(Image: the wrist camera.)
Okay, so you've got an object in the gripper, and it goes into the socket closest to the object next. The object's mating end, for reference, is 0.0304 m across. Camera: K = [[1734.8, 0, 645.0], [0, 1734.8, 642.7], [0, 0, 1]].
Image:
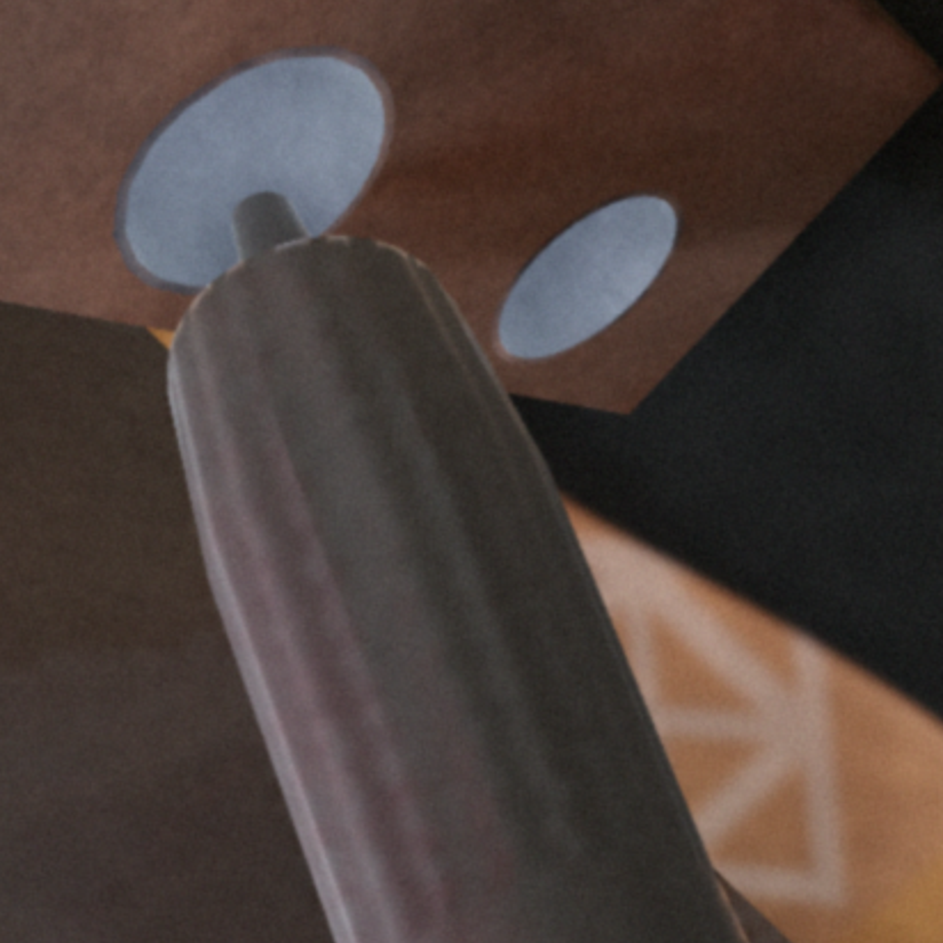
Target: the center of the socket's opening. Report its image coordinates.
(259, 176)

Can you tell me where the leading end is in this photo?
(263, 218)

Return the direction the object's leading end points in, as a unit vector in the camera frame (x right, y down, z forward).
[-0.36, -0.77, 0.53]

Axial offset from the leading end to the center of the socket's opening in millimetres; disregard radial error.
5.2 mm

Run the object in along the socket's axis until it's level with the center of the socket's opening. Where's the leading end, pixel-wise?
(238, 185)

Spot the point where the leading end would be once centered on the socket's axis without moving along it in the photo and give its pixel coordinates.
(284, 209)

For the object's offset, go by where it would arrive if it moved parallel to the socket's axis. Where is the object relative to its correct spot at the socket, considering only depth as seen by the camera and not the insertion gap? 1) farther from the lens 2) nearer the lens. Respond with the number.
2

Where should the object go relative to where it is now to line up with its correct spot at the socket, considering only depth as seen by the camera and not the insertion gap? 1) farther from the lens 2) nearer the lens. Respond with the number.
1

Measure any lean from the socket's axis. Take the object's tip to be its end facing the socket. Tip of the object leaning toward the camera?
No

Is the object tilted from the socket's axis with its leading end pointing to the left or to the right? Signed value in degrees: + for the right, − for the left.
+11

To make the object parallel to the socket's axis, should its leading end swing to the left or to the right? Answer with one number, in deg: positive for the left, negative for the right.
+11

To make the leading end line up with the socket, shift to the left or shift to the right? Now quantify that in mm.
2.4 mm right
